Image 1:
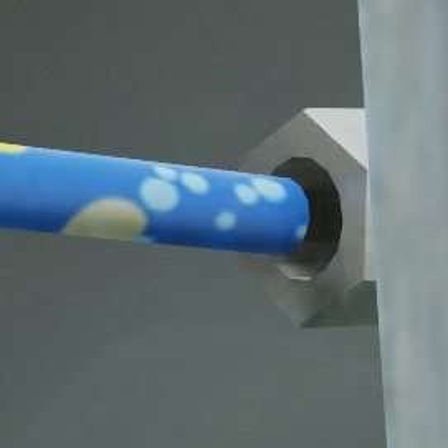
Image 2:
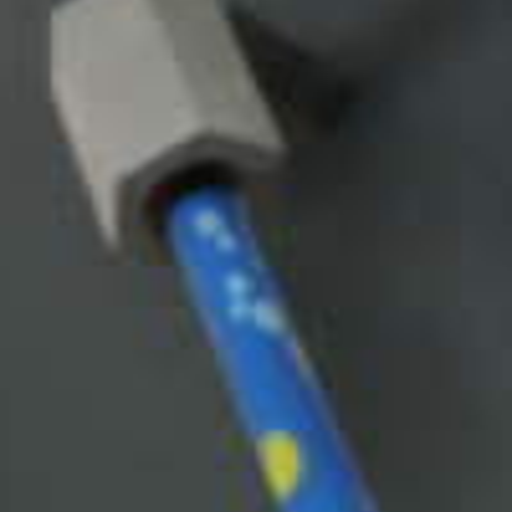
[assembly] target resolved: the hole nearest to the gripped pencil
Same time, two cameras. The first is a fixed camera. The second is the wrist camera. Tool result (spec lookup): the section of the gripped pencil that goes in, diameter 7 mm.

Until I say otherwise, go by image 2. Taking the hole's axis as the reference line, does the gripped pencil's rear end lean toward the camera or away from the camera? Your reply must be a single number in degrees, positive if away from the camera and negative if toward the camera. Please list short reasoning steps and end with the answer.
Leading end at [203, 219]
30 mm back along its center line: [292, 429]
If it were straight, that would be at [304, 454]
The difference has a component of 25.4 px toward the camera
At about 7.09 px/mm, that's 25.4 / 7.09 = 3.6 mm
Its rear end leans asin(3.6 / 30) = 7° that way, so its leading end points away from the camera
Answer: -7
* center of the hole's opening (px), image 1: [300, 218]
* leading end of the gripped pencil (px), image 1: [281, 216]
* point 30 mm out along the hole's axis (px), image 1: [35, 222]
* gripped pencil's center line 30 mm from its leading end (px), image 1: [34, 189]
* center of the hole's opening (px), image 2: [199, 203]
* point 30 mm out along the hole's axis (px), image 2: [299, 435]
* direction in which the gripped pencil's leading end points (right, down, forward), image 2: [-0.38, -0.48, 0.79]
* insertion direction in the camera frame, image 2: [-0.40, -0.57, 0.71]
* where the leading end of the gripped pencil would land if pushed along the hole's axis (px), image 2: [197, 204]
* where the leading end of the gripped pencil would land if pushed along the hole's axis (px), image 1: [298, 216]
